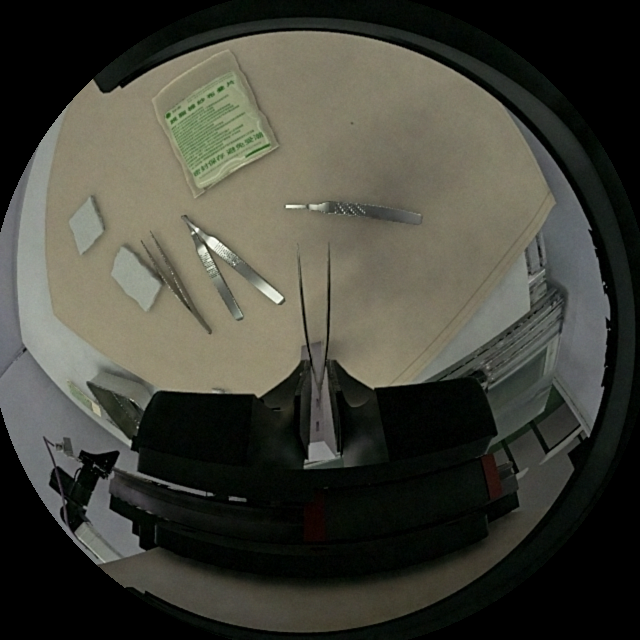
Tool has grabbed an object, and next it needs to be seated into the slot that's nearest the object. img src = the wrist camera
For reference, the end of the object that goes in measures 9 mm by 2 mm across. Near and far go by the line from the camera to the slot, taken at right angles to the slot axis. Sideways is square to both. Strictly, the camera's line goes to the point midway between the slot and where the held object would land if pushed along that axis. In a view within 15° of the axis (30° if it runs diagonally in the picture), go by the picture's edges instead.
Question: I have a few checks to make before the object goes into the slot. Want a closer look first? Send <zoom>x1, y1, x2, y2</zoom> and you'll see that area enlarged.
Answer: <zoom>270, 350, 370, 450</zoom>
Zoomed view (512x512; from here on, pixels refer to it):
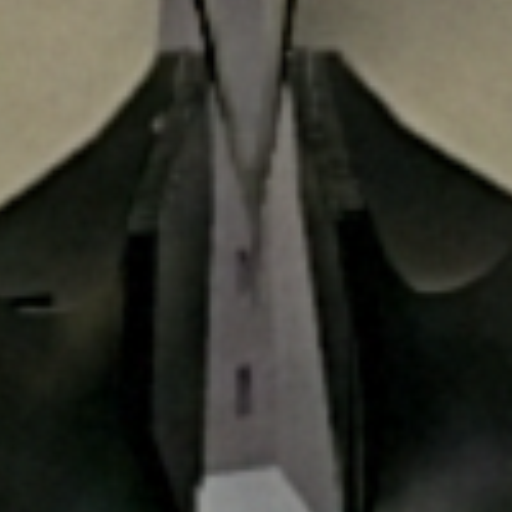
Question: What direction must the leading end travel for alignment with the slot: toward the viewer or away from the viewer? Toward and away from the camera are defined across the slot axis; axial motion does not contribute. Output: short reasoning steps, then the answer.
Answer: Leading end at [257, 296], slot at [242, 271]
Gap along the axis ≈ 1.4 mm
Pushed straight in, it lands at [259, 301]
Its miss has a component of 34.4 px toward the viewer
Scale that way ≈ 4.66 px/mm
Offset = 34.4 / 4.66 = 7.4 mm
Answer: away
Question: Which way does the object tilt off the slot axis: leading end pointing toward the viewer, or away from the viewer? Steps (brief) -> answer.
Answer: Leading end at [257, 296]
50 mm back along its center line: [248, 122]
If it were straight, that would be at [145, 88]
The difference has a component of 63.9 px toward the viewer
At about 5.13 px/mm, that's 63.9 / 5.13 = 12.5 mm
Its tail end leans asin(12.5 / 50) = 14° that way, so its leading end points away from the viewer
Answer: away
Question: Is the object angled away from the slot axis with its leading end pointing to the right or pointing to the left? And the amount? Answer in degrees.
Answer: left, 11°
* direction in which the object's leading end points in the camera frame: [0.02, 0.75, 0.67]
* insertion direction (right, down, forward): [0.30, 0.80, 0.52]
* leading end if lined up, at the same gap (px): [239, 266]
